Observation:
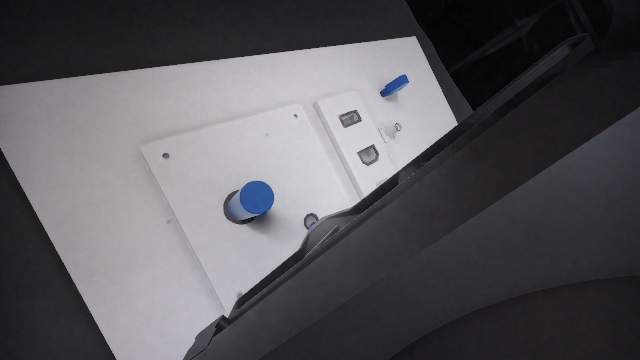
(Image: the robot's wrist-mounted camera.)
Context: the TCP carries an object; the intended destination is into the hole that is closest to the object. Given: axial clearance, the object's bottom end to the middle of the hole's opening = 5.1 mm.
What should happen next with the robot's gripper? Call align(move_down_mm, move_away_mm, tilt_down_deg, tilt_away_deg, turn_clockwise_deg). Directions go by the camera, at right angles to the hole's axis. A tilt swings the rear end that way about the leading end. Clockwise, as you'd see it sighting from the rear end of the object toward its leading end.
align(-4.1, 0.6, -11, 11, 0)
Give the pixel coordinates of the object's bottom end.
(314, 227)
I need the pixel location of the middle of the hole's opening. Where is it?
(311, 222)
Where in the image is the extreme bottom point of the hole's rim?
(312, 228)
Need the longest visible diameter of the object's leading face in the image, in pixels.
12
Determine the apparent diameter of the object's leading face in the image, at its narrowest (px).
11
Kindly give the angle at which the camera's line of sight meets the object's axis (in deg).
20
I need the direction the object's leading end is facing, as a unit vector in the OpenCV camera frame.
[-0.32, 0.03, 0.95]
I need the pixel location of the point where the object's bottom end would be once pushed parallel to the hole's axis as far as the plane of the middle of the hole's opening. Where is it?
(311, 227)
